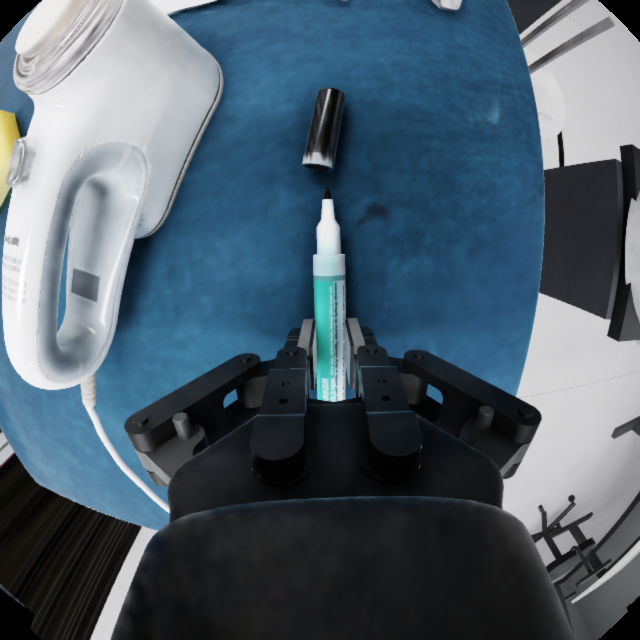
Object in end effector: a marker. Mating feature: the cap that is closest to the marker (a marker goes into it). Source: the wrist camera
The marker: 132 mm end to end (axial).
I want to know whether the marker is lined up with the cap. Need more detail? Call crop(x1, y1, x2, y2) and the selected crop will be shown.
crop(270, 160, 370, 260)
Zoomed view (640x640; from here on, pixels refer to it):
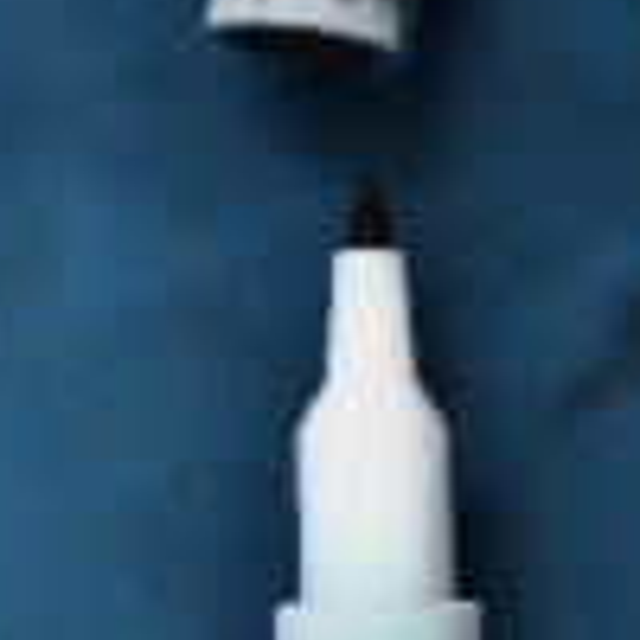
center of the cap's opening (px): (305, 49)
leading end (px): (366, 182)
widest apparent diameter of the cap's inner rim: 157 px
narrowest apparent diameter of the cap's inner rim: 32 px
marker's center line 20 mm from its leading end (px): (372, 428)
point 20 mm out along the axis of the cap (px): (263, 288)
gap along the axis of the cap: 10 mm
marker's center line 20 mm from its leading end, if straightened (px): (324, 426)
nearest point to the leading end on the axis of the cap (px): (284, 169)
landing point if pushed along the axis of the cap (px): (387, 61)
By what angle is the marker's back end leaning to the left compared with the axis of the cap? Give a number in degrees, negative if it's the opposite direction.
-10.7
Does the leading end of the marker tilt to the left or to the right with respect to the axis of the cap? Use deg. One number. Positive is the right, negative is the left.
-10.7
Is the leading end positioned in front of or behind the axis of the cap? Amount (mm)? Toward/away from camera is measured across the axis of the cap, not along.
Can't tell exactly from this view: somewhere between 2 mm in front and 8 mm behind. A closer look or another angle would help.
